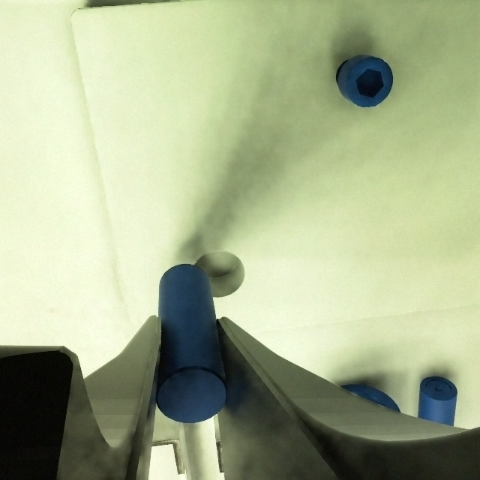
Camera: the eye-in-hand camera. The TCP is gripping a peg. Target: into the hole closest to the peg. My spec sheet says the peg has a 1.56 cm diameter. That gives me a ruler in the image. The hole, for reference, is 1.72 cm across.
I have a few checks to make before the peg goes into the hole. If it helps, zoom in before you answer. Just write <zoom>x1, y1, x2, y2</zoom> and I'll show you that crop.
<zoom>10, 190, 250, 430</zoom>
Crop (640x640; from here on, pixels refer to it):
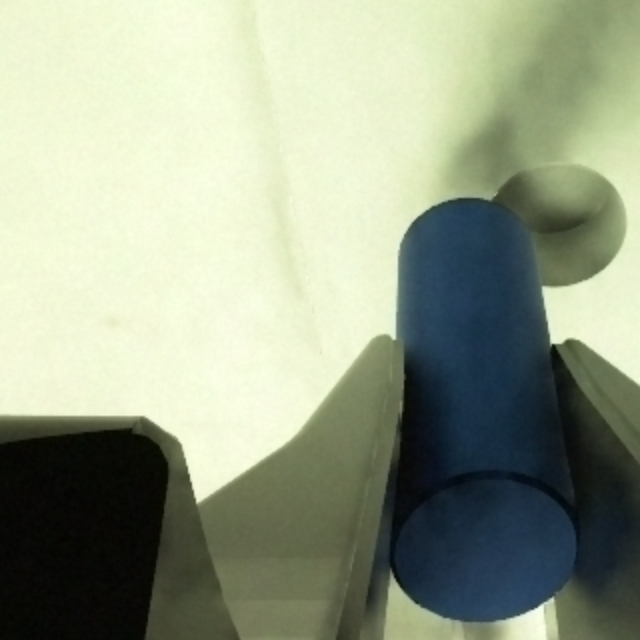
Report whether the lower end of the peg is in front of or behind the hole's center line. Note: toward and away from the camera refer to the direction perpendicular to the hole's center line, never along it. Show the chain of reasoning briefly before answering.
Leading end at [467, 257], hole at [556, 226]
Gap along the axis ≈ 10.1 mm
Pushed straight in, it lands at [466, 214]
Its miss has a component of 19.7 px toward the viewer
Scale that way ≈ 7.21 px/mm
Offset = 19.7 / 7.21 = 2.7 mm
Final answer: in front
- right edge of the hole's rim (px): [627, 219]
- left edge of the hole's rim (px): [485, 232]
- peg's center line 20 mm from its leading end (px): [473, 353]
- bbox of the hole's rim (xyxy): [485, 162, 626, 286]
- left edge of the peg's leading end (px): [398, 264]
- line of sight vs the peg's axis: 29 deg
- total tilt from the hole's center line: 2 deg
